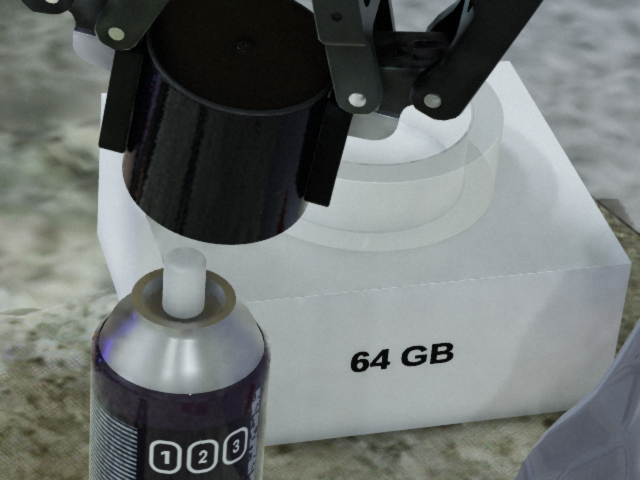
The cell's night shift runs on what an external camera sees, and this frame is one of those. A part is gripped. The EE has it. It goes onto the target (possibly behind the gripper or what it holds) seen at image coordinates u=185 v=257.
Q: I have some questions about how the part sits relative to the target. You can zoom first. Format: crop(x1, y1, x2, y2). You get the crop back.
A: crop(70, 30, 390, 350)
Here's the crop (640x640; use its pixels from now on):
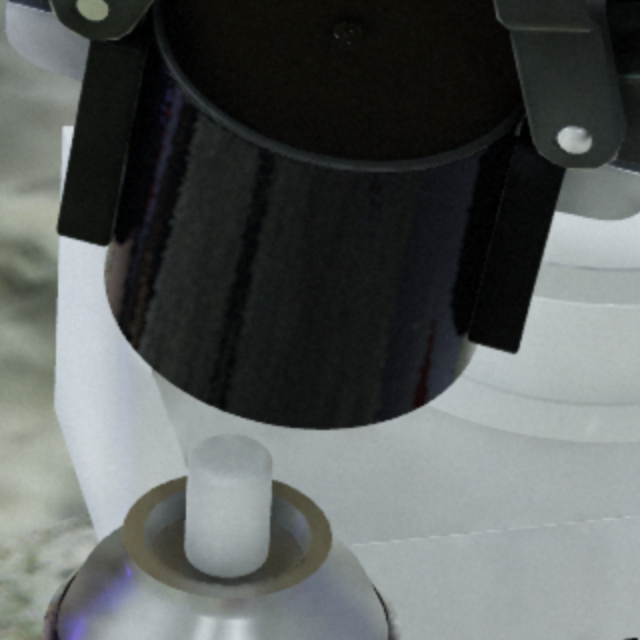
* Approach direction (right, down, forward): [-0.08, 0.81, 0.58]
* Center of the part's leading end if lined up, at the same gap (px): (242, 260)
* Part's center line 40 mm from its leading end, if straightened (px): (310, 42)
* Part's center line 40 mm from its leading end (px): (339, 75)
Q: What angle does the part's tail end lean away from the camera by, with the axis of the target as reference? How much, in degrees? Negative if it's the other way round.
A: -9
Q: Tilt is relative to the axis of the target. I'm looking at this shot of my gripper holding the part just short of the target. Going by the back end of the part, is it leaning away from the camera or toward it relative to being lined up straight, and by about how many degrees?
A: Toward the camera, 9°
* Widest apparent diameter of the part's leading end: 382 px
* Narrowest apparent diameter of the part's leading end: 262 px
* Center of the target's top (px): (231, 454)
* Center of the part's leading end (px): (294, 292)
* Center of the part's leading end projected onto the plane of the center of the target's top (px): (281, 487)
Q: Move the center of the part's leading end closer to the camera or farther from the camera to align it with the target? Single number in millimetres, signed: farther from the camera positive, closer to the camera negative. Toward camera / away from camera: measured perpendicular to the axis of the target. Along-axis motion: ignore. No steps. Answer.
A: 7.1
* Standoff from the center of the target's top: 33.1 mm
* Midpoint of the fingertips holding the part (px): (298, 262)
